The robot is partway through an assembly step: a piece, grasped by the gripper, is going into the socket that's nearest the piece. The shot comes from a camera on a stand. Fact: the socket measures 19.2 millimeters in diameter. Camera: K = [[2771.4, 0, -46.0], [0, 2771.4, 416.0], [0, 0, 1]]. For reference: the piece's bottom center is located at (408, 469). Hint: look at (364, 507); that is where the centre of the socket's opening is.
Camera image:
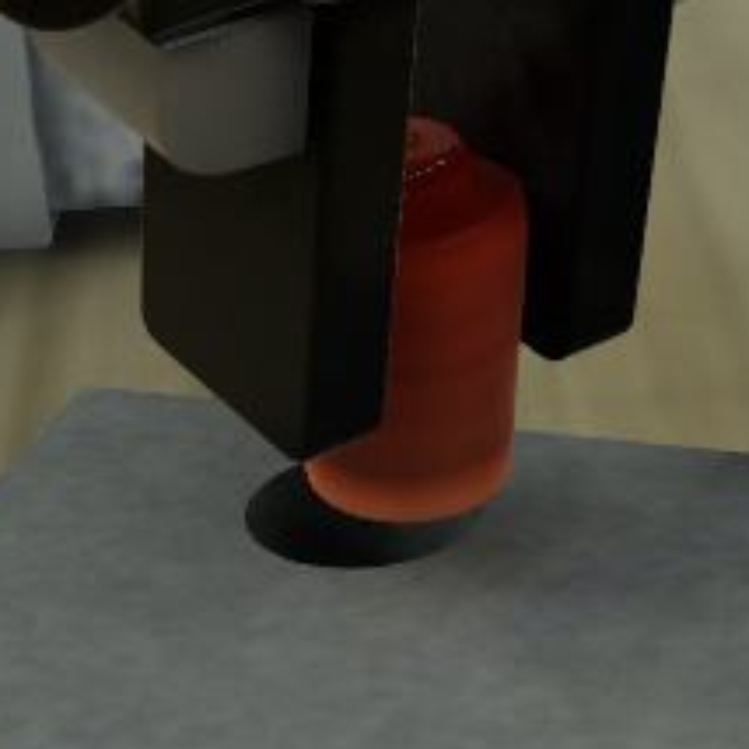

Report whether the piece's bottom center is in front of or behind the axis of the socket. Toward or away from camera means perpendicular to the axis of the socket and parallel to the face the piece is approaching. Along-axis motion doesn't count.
in front

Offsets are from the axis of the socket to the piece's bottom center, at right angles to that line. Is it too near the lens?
Yes

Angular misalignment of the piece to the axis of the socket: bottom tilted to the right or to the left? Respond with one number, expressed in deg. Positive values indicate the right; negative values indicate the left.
-2

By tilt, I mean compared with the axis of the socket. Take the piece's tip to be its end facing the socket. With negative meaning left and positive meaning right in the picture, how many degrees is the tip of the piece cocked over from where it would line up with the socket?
-2°

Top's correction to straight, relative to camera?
4° away from the camera.

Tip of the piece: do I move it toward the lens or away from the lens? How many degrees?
Toward the lens, 4°
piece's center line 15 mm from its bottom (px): (400, 300)
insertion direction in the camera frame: [0.15, 0.88, 0.45]
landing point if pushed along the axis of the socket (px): (414, 531)
